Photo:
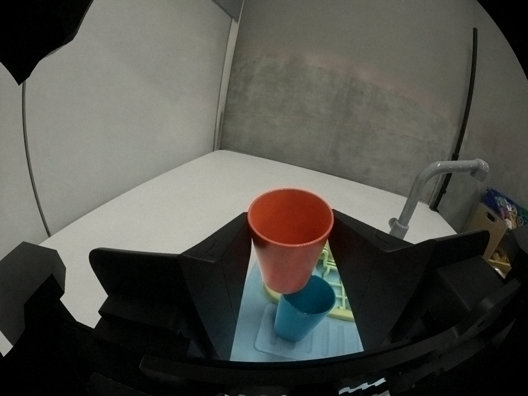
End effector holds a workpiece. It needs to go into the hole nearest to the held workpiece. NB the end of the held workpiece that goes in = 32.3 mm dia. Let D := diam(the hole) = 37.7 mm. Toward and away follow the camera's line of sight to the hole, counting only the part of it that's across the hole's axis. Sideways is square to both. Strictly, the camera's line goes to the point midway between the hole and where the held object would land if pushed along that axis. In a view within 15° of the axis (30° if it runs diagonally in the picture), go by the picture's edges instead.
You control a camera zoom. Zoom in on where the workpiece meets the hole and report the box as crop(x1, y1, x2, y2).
crop(150, 150, 370, 370)
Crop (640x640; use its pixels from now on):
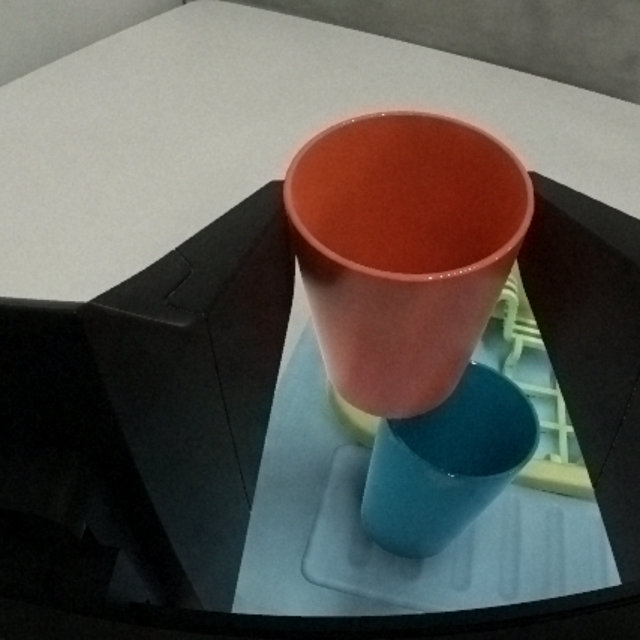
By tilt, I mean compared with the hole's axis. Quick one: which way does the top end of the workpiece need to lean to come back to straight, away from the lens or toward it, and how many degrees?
Away from the lens, 15°
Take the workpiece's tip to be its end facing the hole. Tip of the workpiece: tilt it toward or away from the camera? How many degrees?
Toward, 15°
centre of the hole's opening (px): (464, 413)
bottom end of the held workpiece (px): (394, 359)
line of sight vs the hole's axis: 44 deg
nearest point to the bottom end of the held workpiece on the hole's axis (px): (486, 368)
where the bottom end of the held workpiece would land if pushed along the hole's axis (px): (378, 406)
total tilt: 16 deg
